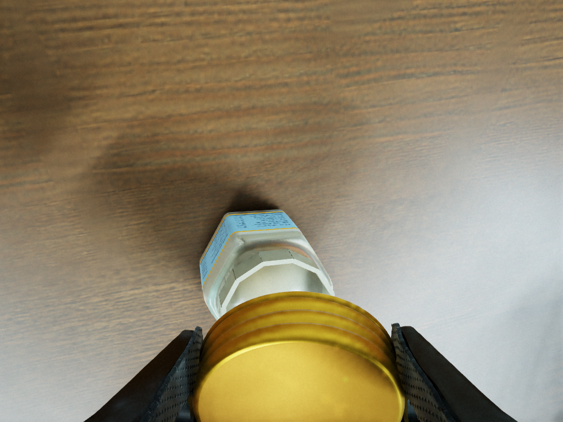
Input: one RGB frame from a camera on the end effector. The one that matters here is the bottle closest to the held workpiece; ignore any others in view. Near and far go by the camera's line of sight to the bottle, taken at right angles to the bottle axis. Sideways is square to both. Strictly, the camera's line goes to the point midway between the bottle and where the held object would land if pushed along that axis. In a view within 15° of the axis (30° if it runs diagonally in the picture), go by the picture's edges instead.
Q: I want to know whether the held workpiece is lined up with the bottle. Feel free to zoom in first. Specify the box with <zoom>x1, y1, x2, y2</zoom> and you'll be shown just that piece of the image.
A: <zoom>90, 82, 430, 422</zoom>
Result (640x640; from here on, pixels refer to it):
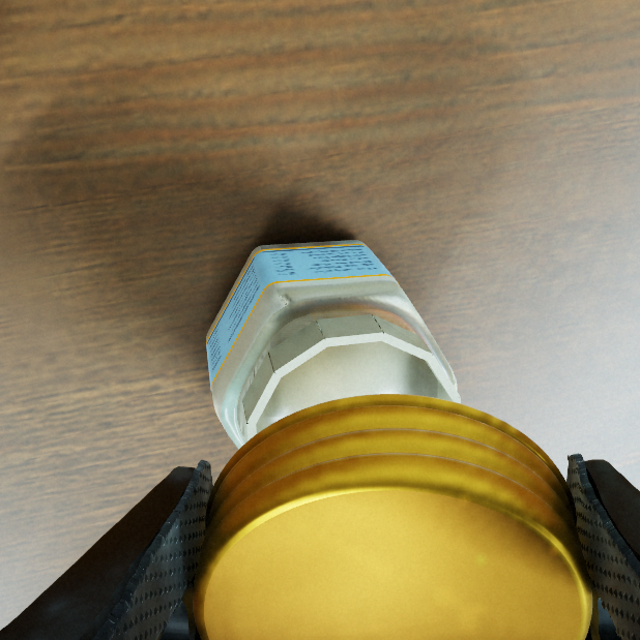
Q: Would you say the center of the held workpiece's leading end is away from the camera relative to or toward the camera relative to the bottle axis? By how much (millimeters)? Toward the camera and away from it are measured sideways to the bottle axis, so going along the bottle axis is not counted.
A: toward, 9 mm
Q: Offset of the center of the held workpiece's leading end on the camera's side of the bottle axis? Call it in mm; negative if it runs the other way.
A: 9
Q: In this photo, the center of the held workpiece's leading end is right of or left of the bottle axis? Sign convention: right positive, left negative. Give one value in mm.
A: -1
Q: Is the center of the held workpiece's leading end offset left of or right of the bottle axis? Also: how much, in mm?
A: left, 1 mm
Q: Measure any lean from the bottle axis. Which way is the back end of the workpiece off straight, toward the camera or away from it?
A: Away from the camera, by 8°.
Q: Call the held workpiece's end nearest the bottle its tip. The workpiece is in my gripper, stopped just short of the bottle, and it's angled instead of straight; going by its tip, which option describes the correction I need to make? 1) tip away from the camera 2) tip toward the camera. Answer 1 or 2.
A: 1
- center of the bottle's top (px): [357, 435]
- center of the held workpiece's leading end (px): [390, 534]
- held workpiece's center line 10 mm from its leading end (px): [391, 613]
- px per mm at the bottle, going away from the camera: 5.5
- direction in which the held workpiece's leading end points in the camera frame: [0.02, -0.49, 0.87]
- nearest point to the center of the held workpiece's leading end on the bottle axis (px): [425, 592]
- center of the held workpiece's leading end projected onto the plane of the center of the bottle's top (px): [329, 389]
